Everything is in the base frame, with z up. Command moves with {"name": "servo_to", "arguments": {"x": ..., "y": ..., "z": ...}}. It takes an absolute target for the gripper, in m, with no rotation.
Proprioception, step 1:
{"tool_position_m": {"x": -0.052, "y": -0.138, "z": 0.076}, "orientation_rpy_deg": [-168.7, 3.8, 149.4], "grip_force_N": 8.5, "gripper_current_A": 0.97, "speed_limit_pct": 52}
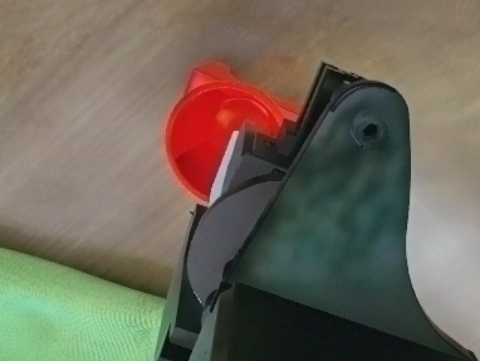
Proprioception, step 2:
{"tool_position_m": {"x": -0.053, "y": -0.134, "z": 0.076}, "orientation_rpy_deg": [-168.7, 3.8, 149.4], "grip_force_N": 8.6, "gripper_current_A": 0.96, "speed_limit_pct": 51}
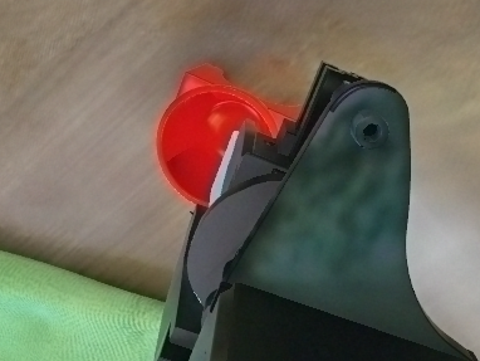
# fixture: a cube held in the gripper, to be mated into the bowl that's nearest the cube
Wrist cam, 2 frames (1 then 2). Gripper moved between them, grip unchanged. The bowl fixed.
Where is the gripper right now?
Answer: {"x": -0.053, "y": -0.134, "z": 0.076}

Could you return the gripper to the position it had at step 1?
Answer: {"name": "servo_to", "arguments": {"x": -0.052, "y": -0.138, "z": 0.076}}

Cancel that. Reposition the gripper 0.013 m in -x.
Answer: {"name": "servo_to", "arguments": {"x": -0.066, "y": -0.134, "z": 0.076}}
